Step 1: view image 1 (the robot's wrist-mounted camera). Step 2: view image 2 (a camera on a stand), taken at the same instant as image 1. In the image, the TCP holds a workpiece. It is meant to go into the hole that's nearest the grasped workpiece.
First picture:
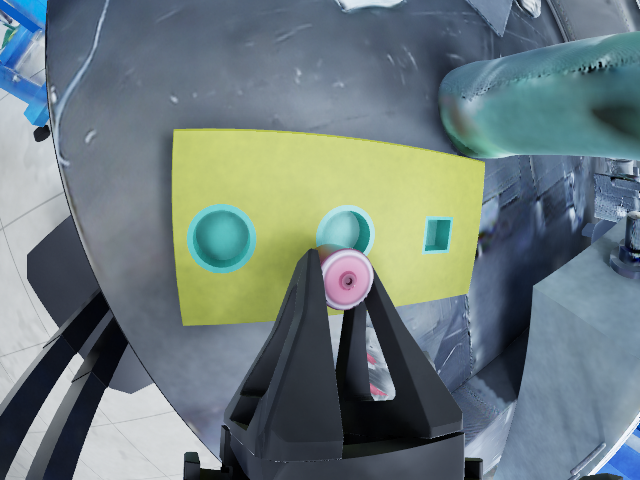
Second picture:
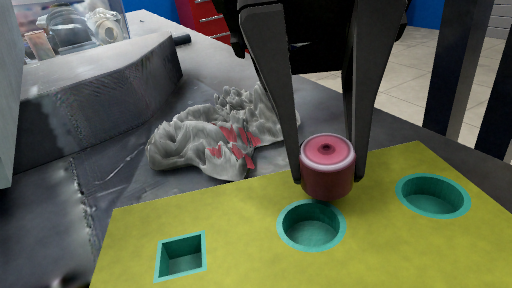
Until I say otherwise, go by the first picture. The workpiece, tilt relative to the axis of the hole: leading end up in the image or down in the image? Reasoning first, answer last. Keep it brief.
Leading end at (328, 271)
20 mm back along its center line: (347, 280)
If it were straight, that would be at (345, 287)
The difference has a component of 5.9 px up in the image
At about 2.35 px/mm, that's 5.9 / 2.35 = 2.5 mm
Its rear end leans asin(2.5 / 20) = 7° that way, so its leading end points down in the image
Answer: Down

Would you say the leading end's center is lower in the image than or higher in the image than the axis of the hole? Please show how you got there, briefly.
Leading end at (328, 271), hole at (346, 236)
Gap along the axis ≈ 11.9 mm
Pushed straight in, it lands at (320, 263)
Its miss has a component of 24.6 px down in the image
Scale that way ≈ 1.94 px/mm
Offset = 24.6 / 1.94 = 12.7 mm
Answer: Lower

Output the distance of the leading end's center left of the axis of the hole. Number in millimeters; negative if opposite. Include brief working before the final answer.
Leading end at (328, 271), hole at (346, 236)
Gap along the axis ≈ 11.9 mm
Pushed straight in, it lands at (320, 263)
Its miss has a component of 25.8 px left
Scale that way ≈ 1.89 px/mm
Offset = 25.8 / 1.89 = 13.7 mm
Answer: 13.7

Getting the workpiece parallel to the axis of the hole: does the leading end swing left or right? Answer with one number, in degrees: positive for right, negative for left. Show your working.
Leading end at (328, 271)
20 mm back along its center line: (347, 280)
If it were straight, that would be at (345, 287)
The difference has a component of 1.9 px right
At about 2.35 px/mm, that's 1.9 / 2.35 = 0.8 mm
Its rear end leans asin(0.8 / 20) = 2° that way, so its leading end points left
Answer: 2
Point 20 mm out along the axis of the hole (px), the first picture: (364, 246)
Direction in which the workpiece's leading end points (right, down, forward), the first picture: [-0.34, -0.09, 0.93]
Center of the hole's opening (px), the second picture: (310, 223)
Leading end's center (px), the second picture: (326, 179)
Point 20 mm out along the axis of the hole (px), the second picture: (308, 190)
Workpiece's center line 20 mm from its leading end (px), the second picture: (326, 149)
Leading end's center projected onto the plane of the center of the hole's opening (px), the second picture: (326, 198)
